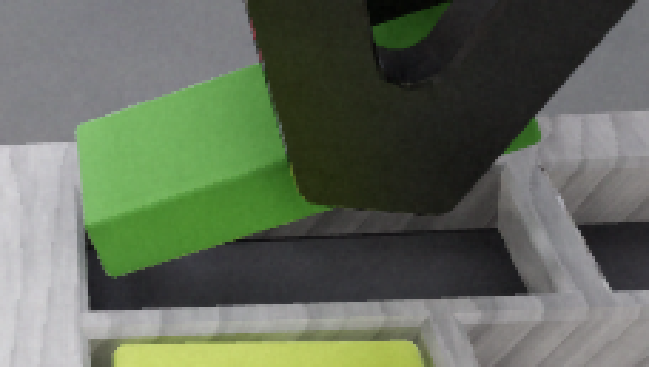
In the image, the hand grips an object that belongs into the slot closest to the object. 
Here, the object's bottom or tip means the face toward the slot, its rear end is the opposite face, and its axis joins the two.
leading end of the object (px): x=301, y=162
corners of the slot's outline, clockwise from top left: x=78, y=187, x=503, y=166, x=565, y=291, x=83, y=308
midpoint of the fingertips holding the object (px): x=352, y=135
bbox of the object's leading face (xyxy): [97, 47, 546, 283]
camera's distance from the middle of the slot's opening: 16.7 cm
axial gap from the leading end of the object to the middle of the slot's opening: 8.7 mm
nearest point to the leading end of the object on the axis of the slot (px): x=301, y=164
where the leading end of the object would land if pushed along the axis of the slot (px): x=301, y=233

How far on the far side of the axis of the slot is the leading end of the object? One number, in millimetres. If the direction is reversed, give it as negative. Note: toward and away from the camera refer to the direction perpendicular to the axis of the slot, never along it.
0.3

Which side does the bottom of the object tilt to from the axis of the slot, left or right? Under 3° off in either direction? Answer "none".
right

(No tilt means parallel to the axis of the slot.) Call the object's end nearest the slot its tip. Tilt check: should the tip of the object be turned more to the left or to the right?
left

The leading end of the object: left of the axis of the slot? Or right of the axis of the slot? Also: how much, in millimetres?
0.0 mm

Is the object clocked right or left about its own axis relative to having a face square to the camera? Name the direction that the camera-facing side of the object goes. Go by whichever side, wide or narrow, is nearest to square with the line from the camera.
left
